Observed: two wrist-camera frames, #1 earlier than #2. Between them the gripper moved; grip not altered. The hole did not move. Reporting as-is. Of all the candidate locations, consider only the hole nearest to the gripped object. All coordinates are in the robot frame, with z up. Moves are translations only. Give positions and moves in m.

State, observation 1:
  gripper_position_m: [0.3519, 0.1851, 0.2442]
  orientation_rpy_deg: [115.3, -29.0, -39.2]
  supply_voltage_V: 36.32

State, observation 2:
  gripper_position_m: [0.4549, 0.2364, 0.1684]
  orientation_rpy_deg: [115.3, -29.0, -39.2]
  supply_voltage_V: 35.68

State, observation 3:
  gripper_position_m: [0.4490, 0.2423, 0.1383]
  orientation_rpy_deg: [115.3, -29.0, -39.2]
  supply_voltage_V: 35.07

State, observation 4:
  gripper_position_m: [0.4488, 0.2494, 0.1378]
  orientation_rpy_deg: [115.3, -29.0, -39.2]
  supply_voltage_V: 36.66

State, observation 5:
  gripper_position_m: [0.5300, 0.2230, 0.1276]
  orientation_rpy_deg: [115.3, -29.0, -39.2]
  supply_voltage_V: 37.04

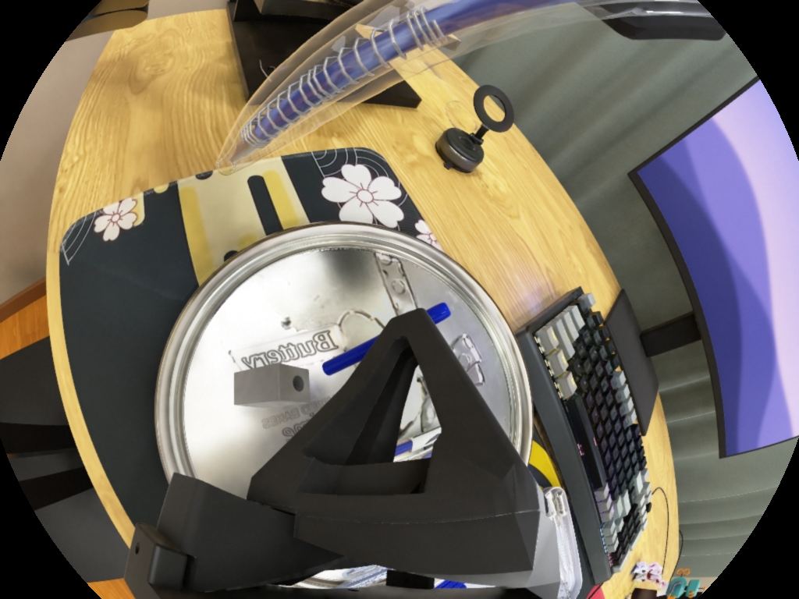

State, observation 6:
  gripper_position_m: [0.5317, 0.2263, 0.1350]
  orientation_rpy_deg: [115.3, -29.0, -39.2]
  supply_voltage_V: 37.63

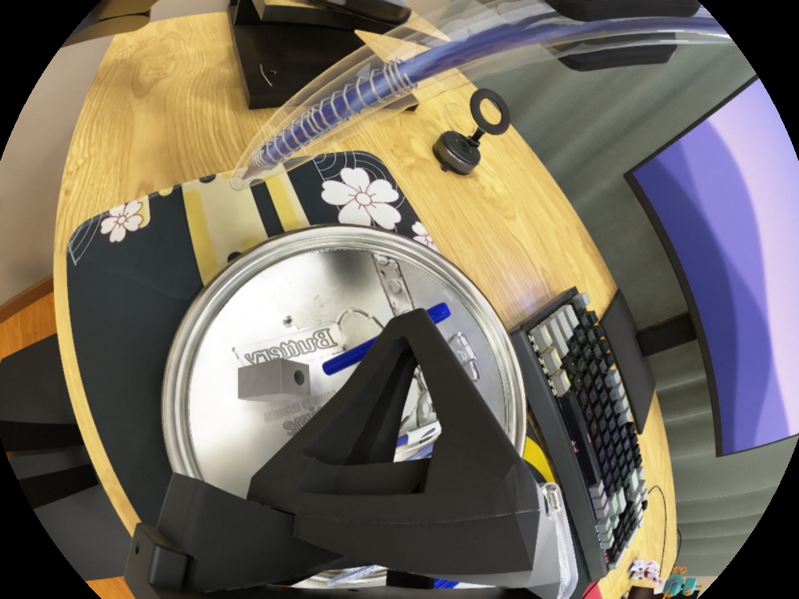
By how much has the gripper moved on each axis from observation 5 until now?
[0.0017, 0.0033, 0.0074]

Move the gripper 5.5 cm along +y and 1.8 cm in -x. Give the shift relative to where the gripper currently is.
[-0.0180, 0.0550, 0.0000]
